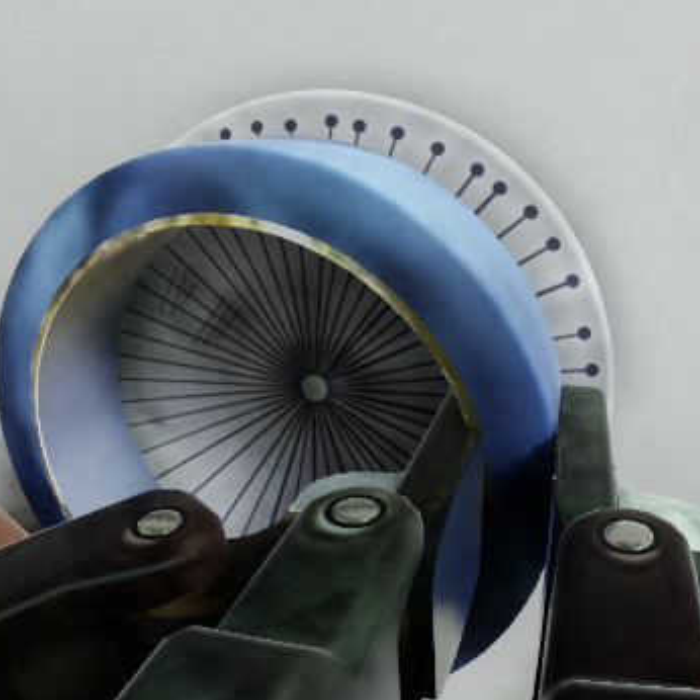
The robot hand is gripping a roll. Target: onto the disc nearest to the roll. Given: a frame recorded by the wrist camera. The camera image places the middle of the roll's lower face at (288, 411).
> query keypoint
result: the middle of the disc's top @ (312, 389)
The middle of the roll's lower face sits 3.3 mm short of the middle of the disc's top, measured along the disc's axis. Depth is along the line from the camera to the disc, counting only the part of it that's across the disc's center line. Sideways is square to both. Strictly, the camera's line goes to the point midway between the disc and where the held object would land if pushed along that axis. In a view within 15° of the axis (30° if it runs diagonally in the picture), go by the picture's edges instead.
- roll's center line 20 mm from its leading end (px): (238, 466)
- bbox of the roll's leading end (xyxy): [77, 135, 562, 618]
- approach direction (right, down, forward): [0.29, -0.42, 0.86]
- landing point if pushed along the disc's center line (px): (295, 405)
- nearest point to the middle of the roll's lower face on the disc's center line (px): (306, 395)
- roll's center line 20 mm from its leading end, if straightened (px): (236, 459)
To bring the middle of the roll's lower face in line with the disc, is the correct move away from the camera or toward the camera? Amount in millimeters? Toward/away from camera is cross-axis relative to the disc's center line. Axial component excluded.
toward, 5 mm
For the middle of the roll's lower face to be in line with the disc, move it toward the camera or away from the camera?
toward
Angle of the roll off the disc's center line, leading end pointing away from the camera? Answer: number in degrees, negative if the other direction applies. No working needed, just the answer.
-2
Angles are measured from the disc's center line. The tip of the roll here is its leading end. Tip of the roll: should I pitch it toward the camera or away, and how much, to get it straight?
Away, 2°
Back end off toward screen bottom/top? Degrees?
Toward screen bottom, 3°
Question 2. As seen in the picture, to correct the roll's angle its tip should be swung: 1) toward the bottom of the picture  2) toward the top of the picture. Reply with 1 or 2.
1
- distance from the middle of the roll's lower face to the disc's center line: 5 mm
